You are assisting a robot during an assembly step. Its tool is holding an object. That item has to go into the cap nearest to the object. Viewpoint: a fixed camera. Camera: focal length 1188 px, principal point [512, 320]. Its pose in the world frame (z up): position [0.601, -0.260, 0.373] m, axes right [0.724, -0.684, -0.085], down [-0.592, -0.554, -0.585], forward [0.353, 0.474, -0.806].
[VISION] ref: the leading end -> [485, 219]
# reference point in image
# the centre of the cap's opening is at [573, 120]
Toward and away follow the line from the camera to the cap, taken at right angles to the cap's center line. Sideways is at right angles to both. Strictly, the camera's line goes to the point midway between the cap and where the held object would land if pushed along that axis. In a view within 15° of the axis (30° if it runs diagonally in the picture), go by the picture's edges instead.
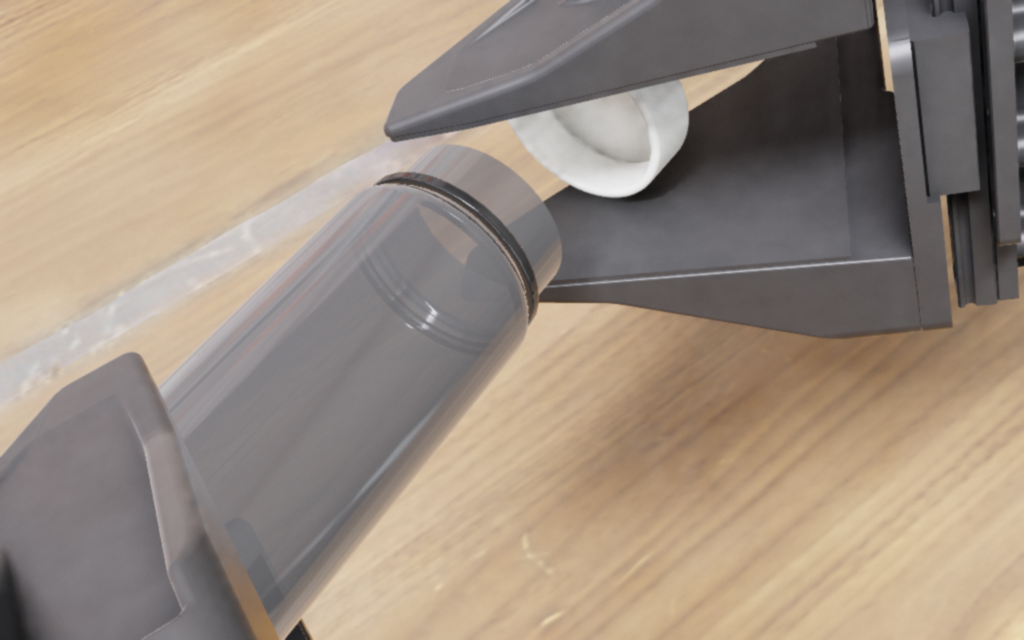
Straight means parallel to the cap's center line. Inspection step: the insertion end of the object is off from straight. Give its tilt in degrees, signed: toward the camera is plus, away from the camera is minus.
-5°
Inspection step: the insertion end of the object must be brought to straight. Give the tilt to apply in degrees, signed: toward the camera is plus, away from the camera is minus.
5°
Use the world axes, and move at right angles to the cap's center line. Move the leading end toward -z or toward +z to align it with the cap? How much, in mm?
-z, 0.8 mm
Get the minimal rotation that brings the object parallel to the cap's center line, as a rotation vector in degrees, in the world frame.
[0, -3, -4]
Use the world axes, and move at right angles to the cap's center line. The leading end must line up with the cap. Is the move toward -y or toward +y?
+y
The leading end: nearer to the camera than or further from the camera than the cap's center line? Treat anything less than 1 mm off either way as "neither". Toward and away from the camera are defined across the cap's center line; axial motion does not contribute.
Nearer
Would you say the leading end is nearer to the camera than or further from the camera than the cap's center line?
Nearer
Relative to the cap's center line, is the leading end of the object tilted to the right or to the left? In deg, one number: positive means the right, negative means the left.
-1
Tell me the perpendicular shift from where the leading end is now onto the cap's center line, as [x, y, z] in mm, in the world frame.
[-0.3, 1.4, -0.8]
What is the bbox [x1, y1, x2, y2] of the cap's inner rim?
[503, 43, 648, 191]
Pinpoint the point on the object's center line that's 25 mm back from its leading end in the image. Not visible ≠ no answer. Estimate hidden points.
[397, 315]
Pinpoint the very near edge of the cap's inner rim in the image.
[613, 79]
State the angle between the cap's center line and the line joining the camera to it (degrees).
53°
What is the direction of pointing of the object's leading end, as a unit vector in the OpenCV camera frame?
[0.54, -0.65, 0.54]
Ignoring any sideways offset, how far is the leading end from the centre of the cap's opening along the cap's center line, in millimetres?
28.5 mm
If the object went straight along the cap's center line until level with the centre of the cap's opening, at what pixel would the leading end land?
[580, 120]
